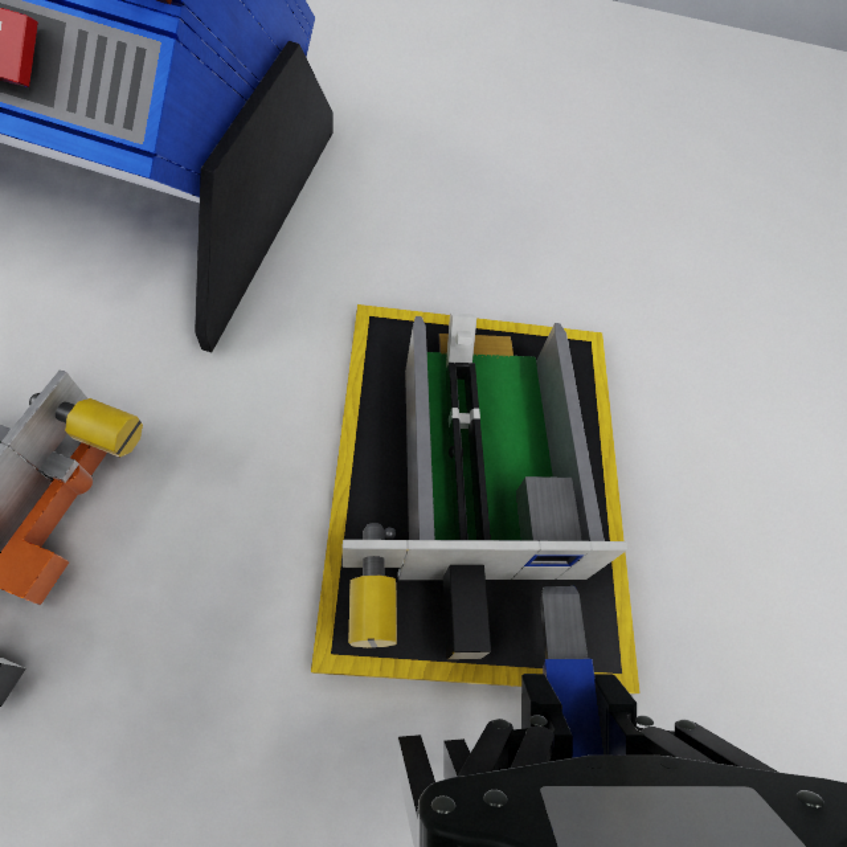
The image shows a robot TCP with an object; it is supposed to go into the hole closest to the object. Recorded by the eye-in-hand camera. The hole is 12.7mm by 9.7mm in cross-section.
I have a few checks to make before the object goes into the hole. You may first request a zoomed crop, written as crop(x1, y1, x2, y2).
crop(460, 510, 710, 760)
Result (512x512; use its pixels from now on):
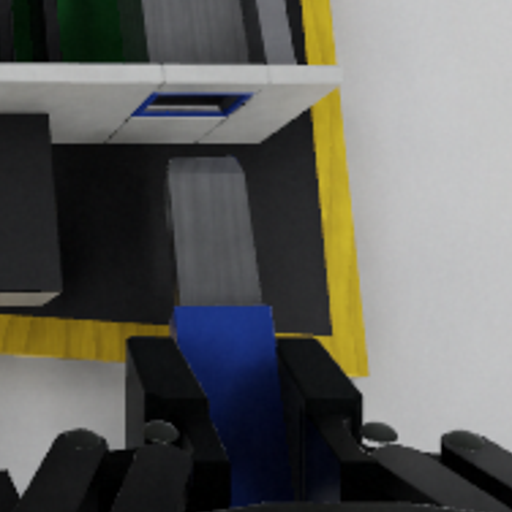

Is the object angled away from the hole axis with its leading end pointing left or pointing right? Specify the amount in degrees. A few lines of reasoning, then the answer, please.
Leading end at (200, 163)
30 mm back along its center line: (224, 363)
If it were straight, that would be at (229, 366)
The difference has a component of 4.8 px left
At about 6.89 px/mm, that's 4.8 / 6.89 = 0.7 mm
Its back end leans asin(0.7 / 30) = 1° that way, so its leading end points right
=> Right, 1 degree

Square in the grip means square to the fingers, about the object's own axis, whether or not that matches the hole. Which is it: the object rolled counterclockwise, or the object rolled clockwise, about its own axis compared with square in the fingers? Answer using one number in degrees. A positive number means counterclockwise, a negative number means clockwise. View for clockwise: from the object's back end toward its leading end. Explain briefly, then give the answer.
Across its leading end, its midline runs from (166, 164) to (235, 162)
Square in the fingers, that would run from (166, 163) to (235, 164)
So it's rolled about 6° counterclockwise
=> 6

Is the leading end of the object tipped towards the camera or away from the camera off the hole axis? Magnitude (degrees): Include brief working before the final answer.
If it were straight, the object would be seen about 77° from end-on
It's seen about 72° from end-on
Its back end leans 77 - 72 = 5° towards the camera, so its leading end points away from the camera
=> Away, 5 degrees

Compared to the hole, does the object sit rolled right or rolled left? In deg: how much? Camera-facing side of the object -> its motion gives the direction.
Left, 13 degrees

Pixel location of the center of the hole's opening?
(191, 105)

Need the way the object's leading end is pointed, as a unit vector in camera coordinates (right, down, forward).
[0.01, -0.83, 0.55]

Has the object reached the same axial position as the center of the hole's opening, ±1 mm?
No

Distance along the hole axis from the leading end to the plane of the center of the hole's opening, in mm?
9.4 mm
